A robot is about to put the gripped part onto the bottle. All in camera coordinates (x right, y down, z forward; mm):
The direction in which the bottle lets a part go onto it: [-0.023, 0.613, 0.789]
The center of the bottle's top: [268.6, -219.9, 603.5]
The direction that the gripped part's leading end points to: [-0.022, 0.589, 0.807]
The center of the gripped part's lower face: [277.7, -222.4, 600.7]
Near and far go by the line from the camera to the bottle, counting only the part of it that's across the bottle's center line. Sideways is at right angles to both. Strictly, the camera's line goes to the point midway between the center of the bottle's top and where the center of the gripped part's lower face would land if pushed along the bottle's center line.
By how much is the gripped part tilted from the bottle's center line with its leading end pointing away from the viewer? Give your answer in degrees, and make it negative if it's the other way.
2
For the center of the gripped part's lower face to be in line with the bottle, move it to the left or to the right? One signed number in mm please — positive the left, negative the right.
7.9
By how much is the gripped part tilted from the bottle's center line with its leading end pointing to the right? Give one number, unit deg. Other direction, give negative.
-1
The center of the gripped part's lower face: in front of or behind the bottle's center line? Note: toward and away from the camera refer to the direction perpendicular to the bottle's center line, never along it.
Behind
